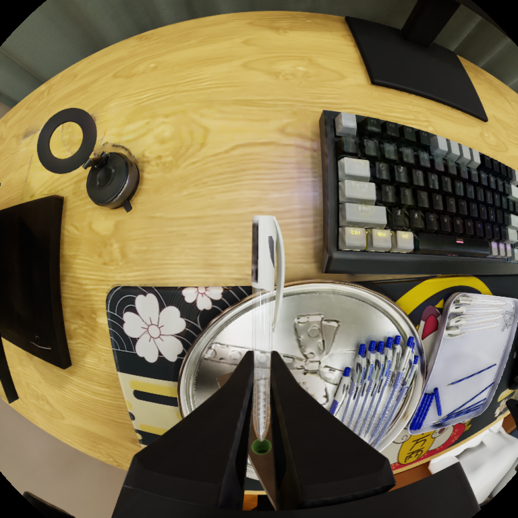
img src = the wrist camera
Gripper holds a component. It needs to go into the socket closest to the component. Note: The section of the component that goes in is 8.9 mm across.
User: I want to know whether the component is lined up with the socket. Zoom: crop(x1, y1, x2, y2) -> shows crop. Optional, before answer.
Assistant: crop(210, 390, 310, 490)
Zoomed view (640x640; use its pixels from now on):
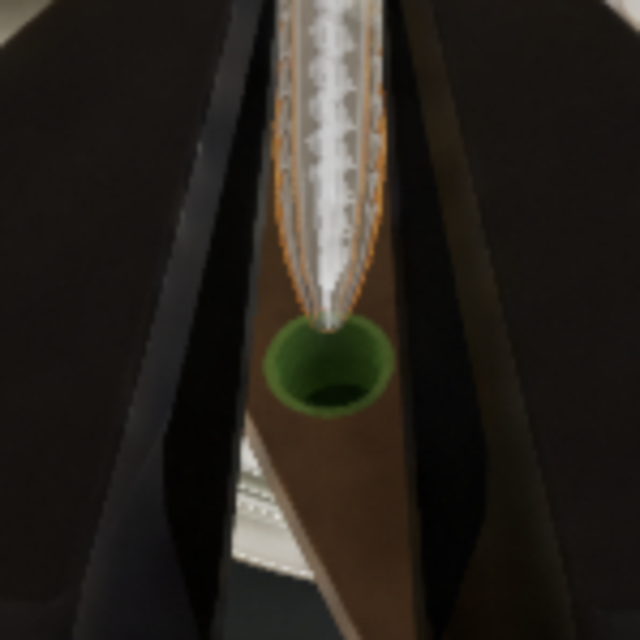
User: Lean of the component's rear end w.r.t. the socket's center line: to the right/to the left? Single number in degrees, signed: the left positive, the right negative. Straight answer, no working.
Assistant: -6
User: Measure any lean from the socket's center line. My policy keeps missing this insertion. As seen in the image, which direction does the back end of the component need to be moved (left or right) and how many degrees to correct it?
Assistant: Left, 6 degrees
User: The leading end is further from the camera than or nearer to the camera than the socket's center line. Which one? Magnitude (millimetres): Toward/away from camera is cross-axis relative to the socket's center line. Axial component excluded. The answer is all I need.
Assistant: Further, 4.7 mm
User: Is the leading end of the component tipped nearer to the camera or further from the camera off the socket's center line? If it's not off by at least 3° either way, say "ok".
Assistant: Nearer
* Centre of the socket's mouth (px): [329, 362]
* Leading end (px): [326, 319]
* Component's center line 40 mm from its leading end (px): [331, 47]
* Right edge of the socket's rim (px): [382, 353]
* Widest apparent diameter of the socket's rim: 109 px
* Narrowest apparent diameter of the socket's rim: 89 px
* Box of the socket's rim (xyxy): [274, 318, 383, 408]
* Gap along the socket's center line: 0.5 mm
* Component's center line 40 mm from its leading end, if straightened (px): [285, 103]
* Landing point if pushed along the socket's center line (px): [327, 321]
